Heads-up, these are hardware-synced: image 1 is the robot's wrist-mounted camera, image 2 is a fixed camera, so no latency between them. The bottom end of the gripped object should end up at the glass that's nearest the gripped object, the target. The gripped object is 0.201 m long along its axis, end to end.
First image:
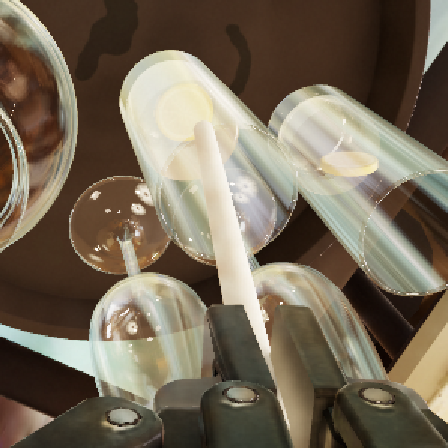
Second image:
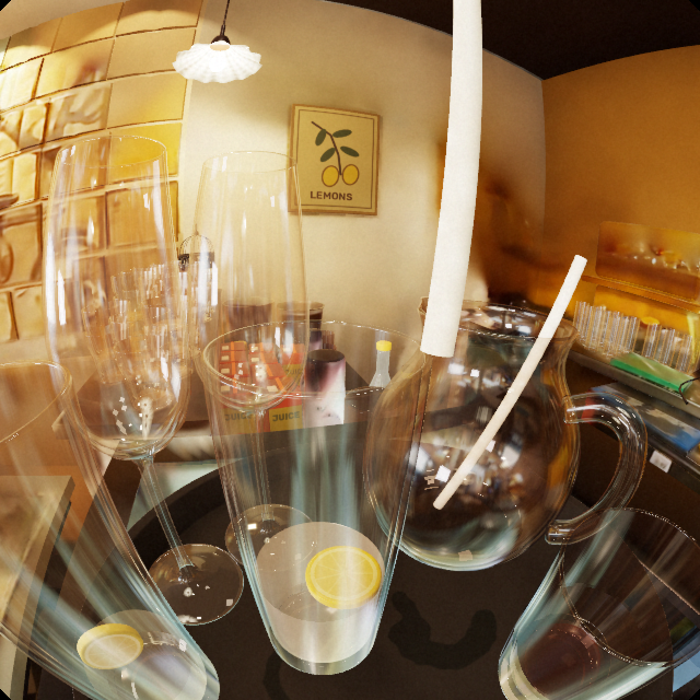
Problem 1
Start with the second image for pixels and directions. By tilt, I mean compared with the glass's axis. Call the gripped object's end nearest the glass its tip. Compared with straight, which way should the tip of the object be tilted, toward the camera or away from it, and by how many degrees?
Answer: Away from the camera, 7°

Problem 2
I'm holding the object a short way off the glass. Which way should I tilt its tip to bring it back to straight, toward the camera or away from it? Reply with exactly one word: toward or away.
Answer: away

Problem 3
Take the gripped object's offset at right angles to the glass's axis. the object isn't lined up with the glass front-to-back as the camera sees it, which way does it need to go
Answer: back, away from the camera

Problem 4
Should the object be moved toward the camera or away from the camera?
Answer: away from the camera

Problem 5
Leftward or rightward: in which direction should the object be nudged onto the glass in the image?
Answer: Leftward

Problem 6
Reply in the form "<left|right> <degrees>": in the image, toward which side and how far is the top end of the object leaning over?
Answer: right 5

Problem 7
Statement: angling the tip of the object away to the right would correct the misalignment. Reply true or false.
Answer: true

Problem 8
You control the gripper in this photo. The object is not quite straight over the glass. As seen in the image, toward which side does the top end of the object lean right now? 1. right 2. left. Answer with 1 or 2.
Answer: 1
